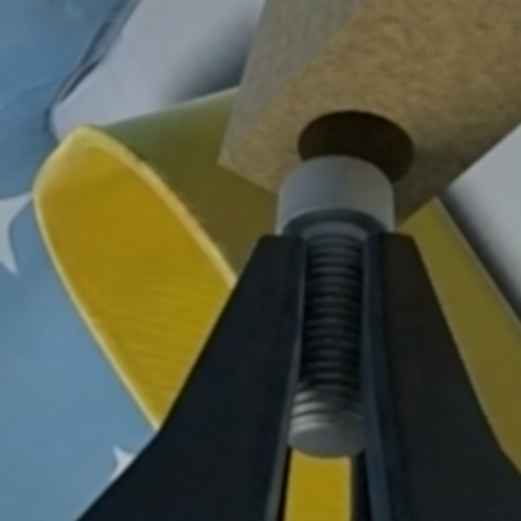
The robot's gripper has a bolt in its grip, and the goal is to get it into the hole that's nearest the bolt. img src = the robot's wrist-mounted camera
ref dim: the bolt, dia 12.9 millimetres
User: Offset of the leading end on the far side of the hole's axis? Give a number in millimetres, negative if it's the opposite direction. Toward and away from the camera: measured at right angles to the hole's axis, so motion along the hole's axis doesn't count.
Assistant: 3.0

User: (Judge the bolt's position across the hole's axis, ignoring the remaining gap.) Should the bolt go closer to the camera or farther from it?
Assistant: Closer

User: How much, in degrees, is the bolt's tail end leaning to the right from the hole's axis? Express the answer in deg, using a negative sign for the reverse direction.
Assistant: 5

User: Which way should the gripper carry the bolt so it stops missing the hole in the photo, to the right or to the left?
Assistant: It should carry it to the right.
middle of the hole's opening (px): [356, 151]
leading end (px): [336, 190]
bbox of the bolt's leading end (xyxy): [280, 152, 392, 224]
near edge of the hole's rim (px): [362, 110]
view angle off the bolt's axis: 49°
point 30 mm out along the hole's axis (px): [323, 372]
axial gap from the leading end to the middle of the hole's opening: 3.8 mm
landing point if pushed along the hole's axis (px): [339, 166]
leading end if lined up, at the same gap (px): [352, 175]
